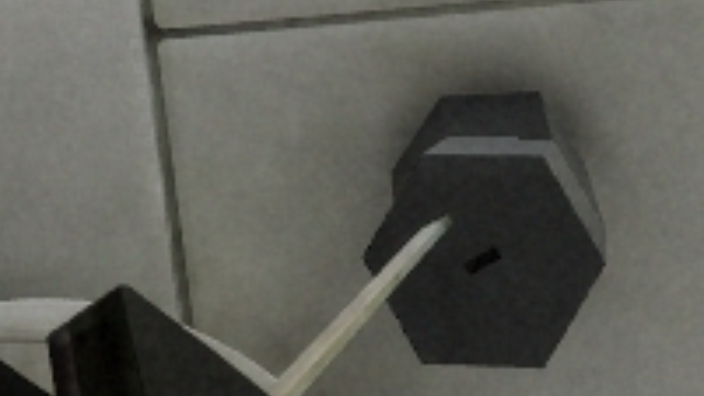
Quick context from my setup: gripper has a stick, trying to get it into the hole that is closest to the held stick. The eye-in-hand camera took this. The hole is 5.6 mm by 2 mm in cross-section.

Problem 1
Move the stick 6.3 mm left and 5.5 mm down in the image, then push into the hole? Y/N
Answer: No. That move goes the wrong way. Swing the stick's rear end 3.6 degrees right and 3.8 degrees up in the image, pivoting on its leading end. Shift the stick 6.3 mm right and 5.5 mm down in the image. Then push it straight in.
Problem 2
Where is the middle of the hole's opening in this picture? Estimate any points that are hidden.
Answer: (482, 261)
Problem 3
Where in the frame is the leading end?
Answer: (436, 226)
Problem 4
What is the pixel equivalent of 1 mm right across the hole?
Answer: 6.8
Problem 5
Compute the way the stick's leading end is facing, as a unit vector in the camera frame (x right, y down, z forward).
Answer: [0.25, -0.05, 0.97]
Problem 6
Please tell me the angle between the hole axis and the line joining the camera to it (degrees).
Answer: 8.5
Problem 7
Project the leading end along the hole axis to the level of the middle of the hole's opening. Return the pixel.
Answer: (439, 222)
